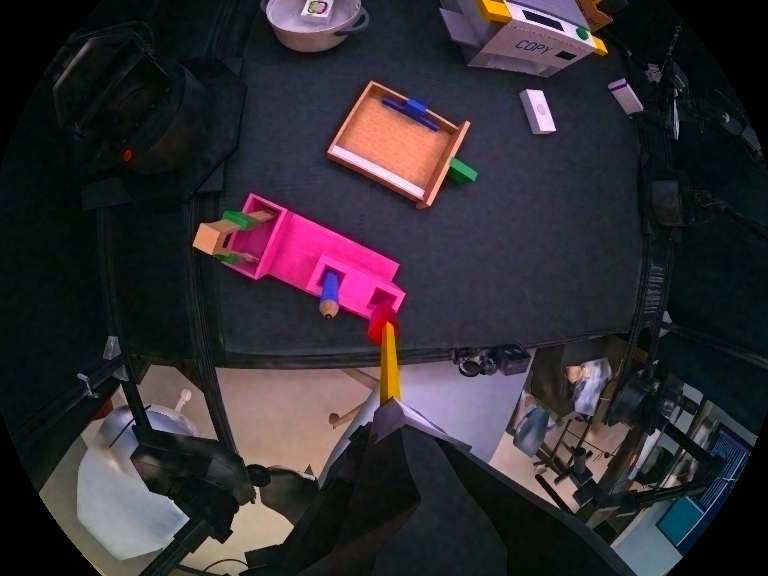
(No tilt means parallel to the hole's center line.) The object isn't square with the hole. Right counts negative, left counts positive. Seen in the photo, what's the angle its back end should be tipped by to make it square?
-10°

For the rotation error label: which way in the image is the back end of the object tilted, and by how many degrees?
Left, 10°

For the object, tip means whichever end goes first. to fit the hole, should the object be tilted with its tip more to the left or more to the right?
left

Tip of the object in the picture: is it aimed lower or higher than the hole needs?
lower

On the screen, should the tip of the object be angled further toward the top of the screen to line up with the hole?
Yes

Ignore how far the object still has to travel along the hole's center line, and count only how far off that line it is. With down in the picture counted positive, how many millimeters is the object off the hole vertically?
5.1 mm

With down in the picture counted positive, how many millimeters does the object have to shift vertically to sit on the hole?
-5.1 mm

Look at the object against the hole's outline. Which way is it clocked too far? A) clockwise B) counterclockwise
A

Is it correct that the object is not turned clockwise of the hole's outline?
No
